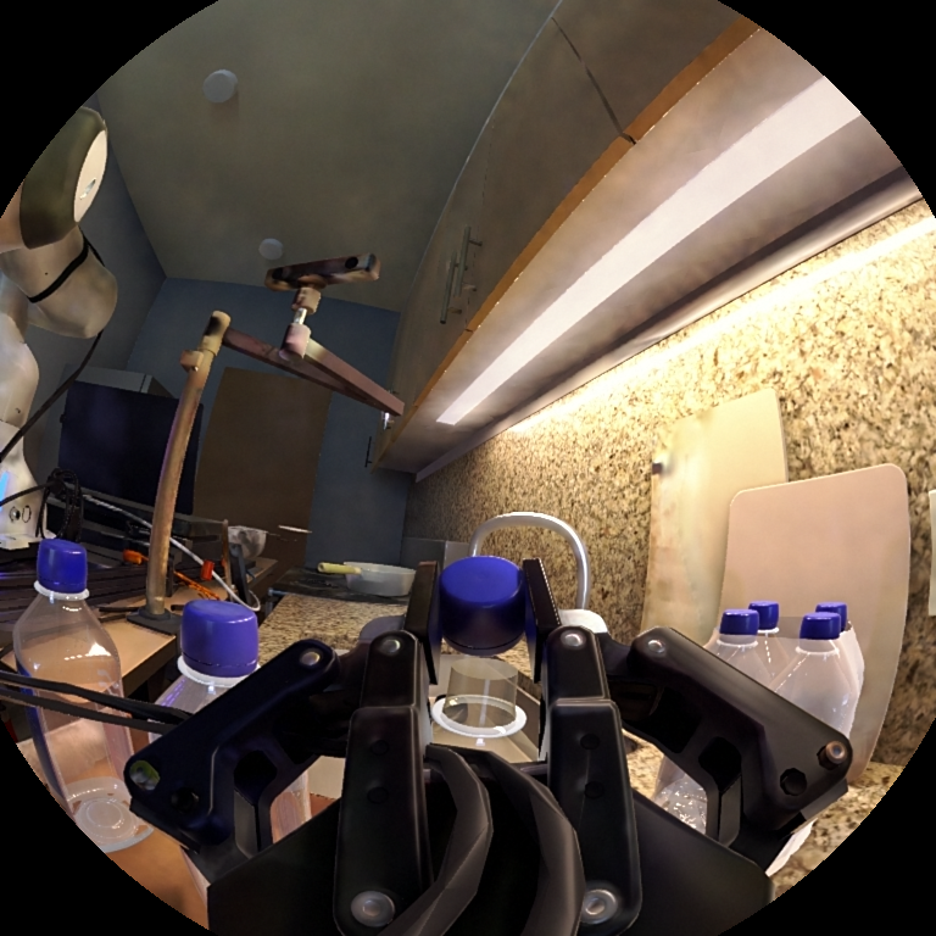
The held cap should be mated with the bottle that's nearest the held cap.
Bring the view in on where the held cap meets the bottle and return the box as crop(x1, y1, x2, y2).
crop(370, 540, 540, 710)
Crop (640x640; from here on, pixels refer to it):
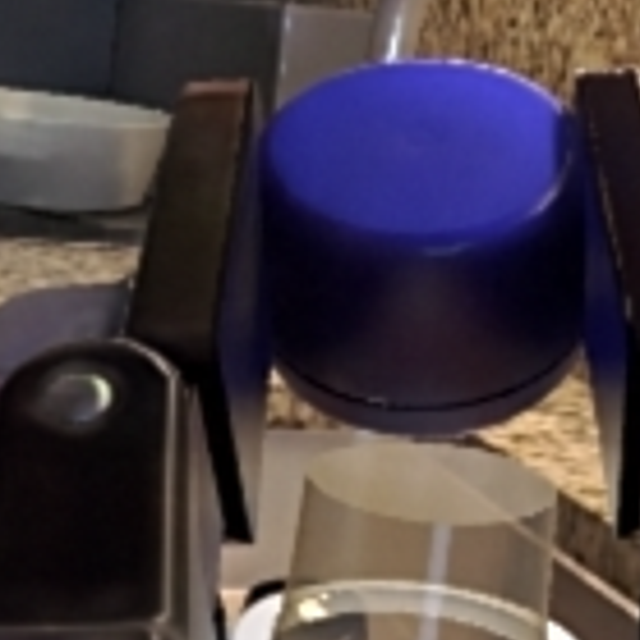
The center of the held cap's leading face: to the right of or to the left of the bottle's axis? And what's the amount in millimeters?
2 mm left
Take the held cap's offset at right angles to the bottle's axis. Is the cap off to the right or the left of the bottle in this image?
The left
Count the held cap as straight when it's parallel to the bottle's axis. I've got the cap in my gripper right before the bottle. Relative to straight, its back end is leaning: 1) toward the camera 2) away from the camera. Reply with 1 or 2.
1
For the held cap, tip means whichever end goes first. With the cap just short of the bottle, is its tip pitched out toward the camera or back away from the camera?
Back away from the camera
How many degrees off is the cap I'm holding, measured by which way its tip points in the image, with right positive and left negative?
5.0°
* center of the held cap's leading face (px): [424, 326]
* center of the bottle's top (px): [431, 478]
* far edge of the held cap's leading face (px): [428, 226]
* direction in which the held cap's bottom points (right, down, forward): [0.04, 0.95, 0.32]
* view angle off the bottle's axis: 71.4°
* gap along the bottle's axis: 14 mm
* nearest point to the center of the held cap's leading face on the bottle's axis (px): [448, 332]
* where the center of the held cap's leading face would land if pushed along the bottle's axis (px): [408, 471]
